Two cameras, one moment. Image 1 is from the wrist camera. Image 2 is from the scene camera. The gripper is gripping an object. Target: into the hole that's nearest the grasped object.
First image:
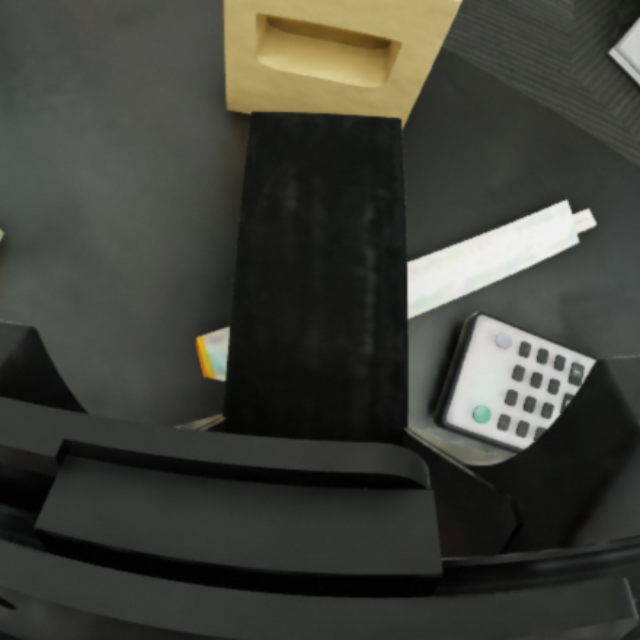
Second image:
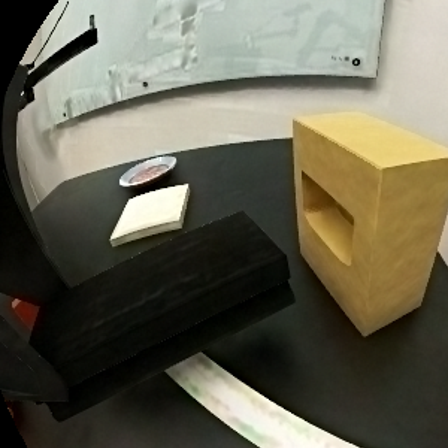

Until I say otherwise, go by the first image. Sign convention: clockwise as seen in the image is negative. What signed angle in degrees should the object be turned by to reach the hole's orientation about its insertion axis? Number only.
-7

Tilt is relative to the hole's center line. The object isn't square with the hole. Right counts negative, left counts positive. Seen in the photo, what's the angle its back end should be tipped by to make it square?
7°

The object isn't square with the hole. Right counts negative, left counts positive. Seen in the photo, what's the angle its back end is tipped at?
-7°

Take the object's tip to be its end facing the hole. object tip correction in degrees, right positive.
7

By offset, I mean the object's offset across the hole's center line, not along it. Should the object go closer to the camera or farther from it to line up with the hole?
Closer

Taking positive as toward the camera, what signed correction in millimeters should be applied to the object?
+7 mm

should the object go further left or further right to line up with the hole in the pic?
further left

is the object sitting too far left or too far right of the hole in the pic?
too far right

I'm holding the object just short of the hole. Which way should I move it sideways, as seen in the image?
Left.
